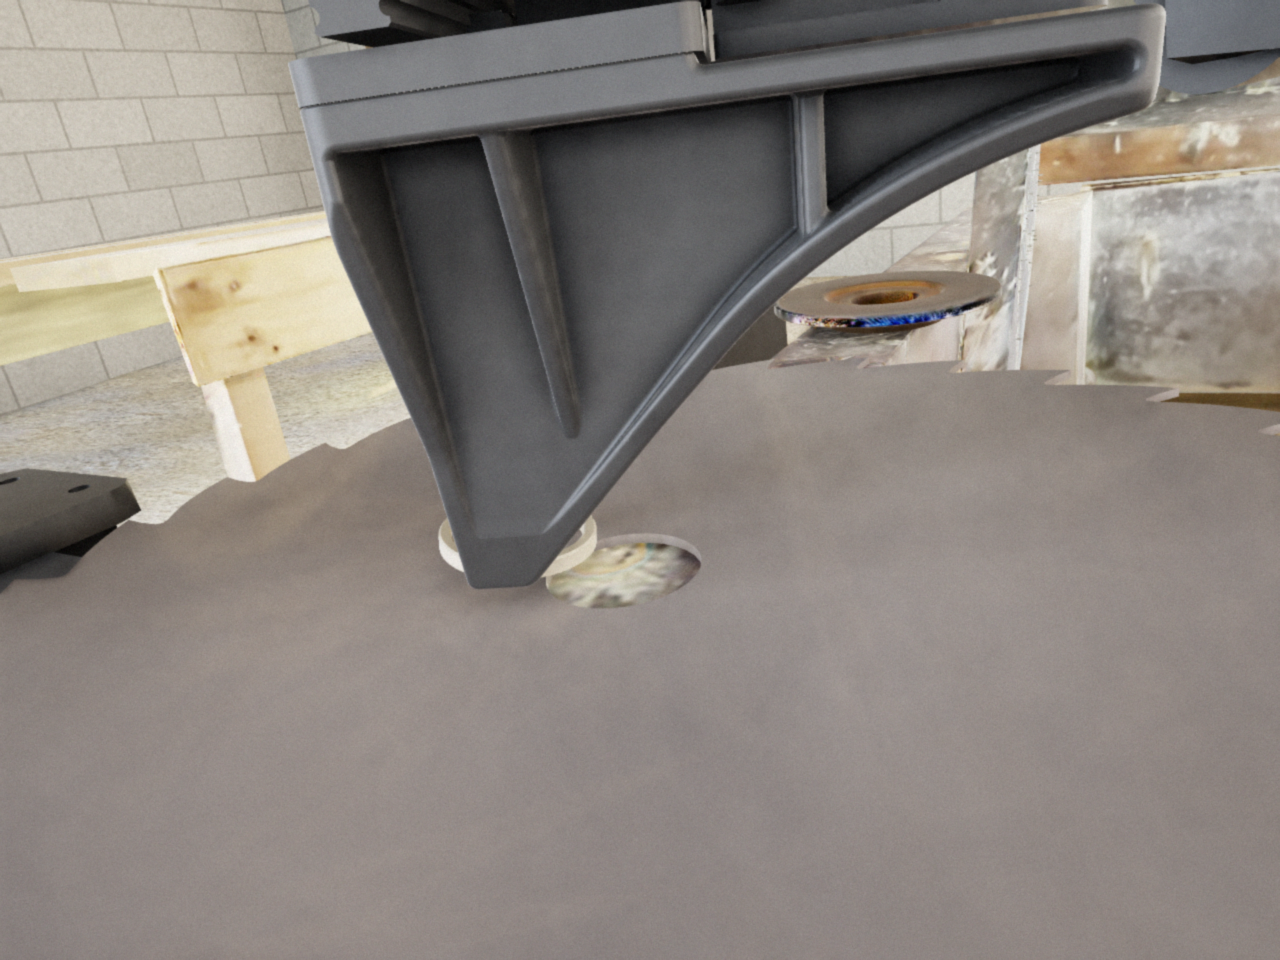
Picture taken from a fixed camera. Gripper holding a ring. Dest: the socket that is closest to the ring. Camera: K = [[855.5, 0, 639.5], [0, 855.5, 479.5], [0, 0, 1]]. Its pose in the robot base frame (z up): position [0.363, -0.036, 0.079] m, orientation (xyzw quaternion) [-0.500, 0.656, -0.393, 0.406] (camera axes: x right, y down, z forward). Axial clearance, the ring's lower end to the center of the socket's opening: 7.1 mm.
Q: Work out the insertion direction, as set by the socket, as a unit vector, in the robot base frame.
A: [0.00, 0.00, -1.00]
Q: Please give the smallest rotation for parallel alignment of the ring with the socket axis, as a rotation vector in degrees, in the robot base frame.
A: [-9, 3, 0]
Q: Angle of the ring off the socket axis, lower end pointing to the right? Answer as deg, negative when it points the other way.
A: -9
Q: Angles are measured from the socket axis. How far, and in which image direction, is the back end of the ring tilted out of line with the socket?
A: 9° to the right
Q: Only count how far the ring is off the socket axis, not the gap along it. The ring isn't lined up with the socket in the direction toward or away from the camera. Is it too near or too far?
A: Too far
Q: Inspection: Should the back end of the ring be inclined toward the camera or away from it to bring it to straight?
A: The back end should be inclined 3° away from the camera.
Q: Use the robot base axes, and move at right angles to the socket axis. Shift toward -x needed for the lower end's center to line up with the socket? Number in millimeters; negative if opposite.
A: 6.1
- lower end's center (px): (519, 541)
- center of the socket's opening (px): (623, 568)
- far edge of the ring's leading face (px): (517, 509)
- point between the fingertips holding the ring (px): (525, 542)
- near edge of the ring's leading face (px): (521, 580)
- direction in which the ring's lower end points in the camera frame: [-0.02, 0.92, 0.39]
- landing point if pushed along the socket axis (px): (525, 573)
